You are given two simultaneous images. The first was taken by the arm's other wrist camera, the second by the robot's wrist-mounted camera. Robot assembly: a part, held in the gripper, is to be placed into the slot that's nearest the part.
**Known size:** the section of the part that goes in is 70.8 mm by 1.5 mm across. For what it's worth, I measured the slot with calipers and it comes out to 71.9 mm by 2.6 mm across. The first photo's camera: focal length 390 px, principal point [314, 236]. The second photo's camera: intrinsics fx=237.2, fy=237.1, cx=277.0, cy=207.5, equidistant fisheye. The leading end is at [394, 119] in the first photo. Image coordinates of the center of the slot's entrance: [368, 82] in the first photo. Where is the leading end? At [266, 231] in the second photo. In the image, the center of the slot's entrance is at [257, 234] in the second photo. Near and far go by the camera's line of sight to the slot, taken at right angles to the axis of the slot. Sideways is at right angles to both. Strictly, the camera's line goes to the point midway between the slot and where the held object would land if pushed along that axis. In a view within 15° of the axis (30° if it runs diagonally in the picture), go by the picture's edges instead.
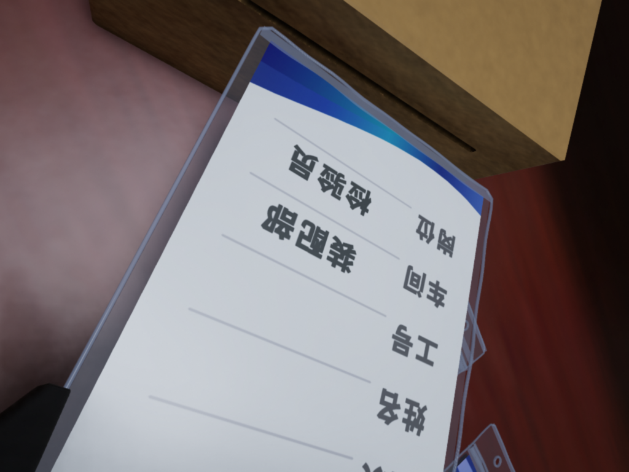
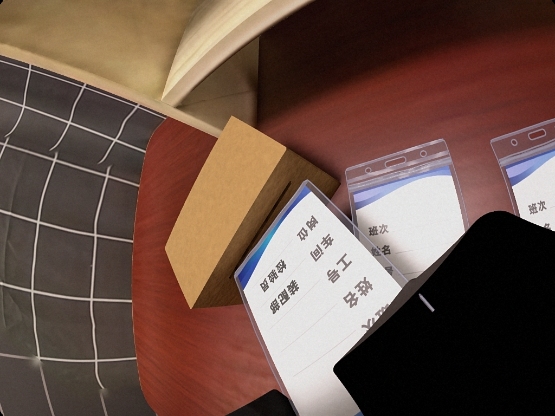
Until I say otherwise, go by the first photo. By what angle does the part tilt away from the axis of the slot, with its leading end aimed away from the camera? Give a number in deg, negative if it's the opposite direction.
13
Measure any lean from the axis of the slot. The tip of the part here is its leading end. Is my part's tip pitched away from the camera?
Yes.
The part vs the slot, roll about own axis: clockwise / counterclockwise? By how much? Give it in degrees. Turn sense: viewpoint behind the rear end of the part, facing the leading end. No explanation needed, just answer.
Clockwise, 1 degree
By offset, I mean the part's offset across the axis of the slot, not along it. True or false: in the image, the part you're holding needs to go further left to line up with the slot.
True
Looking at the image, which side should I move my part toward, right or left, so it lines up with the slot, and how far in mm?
Left, 8.5 mm
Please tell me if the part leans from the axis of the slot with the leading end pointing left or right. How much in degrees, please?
Left, 1 degree
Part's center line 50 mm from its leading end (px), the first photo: [335, 327]
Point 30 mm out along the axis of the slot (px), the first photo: [328, 196]
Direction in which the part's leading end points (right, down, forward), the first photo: [0.29, -0.87, 0.40]
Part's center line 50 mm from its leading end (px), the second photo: [311, 307]
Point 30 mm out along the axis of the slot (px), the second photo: [288, 270]
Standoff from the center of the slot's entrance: 7.5 mm
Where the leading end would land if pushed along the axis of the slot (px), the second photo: [259, 222]
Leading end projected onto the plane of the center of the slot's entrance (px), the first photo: [403, 91]
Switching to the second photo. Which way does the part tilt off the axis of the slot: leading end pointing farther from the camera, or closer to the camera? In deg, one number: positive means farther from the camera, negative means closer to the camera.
9
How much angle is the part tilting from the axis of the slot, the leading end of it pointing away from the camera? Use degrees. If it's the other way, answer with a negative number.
9
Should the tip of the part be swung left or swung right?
It should be swung left.
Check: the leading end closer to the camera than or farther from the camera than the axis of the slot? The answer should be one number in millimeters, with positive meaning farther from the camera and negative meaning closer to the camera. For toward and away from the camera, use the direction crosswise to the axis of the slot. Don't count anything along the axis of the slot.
-6.9
